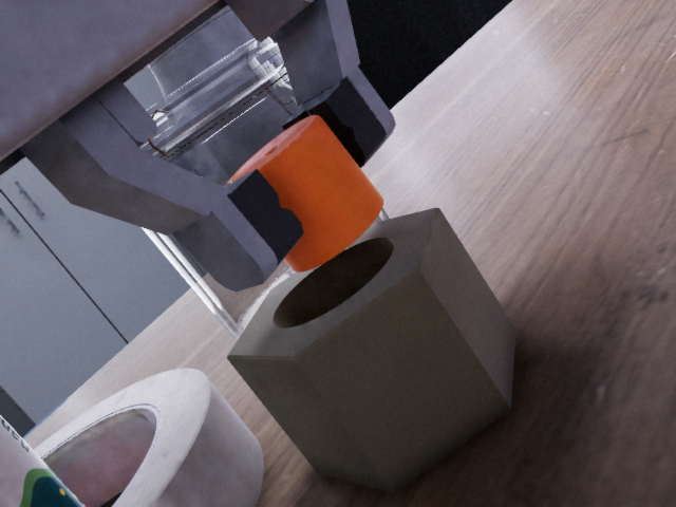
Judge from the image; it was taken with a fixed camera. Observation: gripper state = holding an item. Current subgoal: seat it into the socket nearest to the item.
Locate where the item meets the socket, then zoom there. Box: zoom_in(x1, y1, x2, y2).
zoom_in(200, 140, 470, 410)
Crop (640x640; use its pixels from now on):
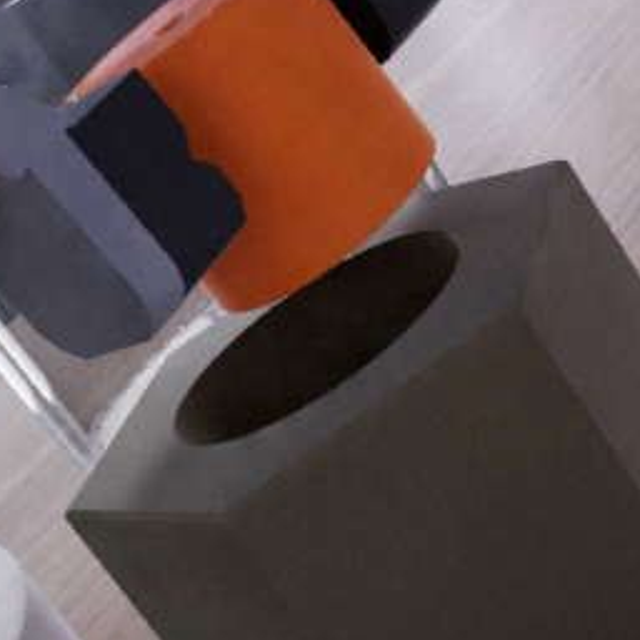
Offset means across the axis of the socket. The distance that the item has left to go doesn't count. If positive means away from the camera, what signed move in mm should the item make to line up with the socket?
-6.4 mm
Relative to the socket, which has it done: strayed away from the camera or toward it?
away
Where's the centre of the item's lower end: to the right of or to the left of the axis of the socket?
Right
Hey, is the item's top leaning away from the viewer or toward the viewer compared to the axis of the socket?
Toward
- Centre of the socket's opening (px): (314, 333)
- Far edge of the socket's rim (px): (290, 293)
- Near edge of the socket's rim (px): (343, 382)
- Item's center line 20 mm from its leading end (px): (196, 59)
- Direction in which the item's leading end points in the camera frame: [0.60, 0.74, 0.30]
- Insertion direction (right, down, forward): [0.55, 0.79, 0.27]
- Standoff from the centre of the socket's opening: 6.8 mm
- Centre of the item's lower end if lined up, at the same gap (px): (274, 276)
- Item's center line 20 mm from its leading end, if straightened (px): (208, 49)
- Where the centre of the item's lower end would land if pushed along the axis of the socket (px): (363, 275)
